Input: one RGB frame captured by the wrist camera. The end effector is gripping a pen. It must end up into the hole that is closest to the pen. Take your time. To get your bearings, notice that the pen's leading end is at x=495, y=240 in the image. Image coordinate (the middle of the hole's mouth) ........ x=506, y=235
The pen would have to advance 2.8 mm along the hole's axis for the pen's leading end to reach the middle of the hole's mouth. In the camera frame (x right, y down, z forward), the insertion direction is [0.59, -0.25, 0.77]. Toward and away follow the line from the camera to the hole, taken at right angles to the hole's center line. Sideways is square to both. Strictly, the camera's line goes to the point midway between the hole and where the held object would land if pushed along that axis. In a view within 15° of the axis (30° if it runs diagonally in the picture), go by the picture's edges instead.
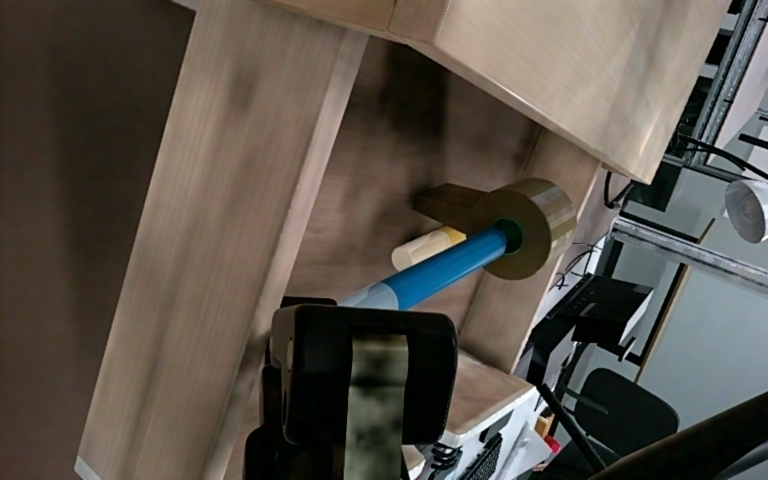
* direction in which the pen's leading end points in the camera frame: [0.61, -0.25, 0.75]
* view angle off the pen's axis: 32°
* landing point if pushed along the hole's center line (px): x=498, y=239

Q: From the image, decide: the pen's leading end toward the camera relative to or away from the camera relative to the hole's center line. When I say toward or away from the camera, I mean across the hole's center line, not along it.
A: away

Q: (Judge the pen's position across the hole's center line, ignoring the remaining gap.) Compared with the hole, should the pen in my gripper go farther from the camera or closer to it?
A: It should go closer to the camera.

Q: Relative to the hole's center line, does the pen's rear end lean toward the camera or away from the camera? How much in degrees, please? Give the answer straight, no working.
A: away, 1°

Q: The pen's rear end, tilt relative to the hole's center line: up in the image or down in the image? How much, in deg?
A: up, 1°
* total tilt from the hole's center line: 1°
